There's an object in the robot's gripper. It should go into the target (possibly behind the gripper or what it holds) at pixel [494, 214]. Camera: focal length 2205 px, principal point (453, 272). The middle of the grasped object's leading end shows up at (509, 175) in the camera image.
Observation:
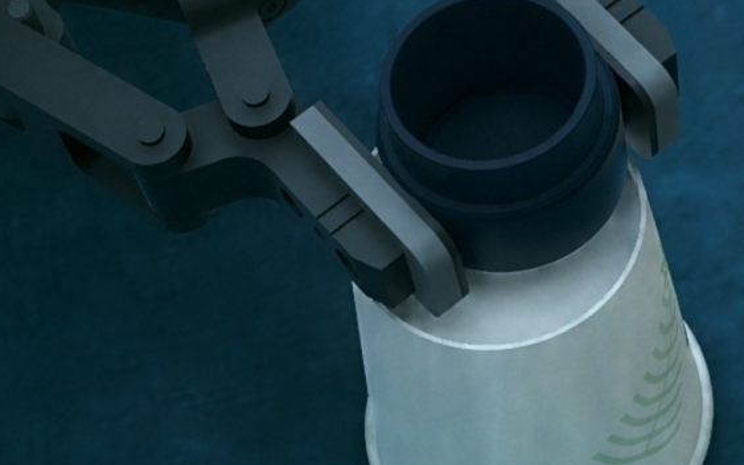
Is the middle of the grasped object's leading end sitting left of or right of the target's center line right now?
right
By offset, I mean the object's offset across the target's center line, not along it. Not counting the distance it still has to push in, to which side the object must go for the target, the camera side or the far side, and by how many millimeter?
To the camera side, 4 mm.
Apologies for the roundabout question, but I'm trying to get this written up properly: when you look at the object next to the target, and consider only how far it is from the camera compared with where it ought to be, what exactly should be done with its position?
Move it closer to the camera
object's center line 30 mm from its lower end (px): (488, 79)
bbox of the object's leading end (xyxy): [393, 77, 626, 277]
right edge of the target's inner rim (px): (639, 184)
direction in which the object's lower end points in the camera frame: [0.14, 0.48, 0.86]
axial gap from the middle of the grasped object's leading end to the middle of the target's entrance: 5 mm
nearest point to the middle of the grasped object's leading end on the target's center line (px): (491, 200)
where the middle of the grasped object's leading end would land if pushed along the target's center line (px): (512, 189)
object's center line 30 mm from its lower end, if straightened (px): (491, 80)
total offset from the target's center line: 6 mm
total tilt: 1°
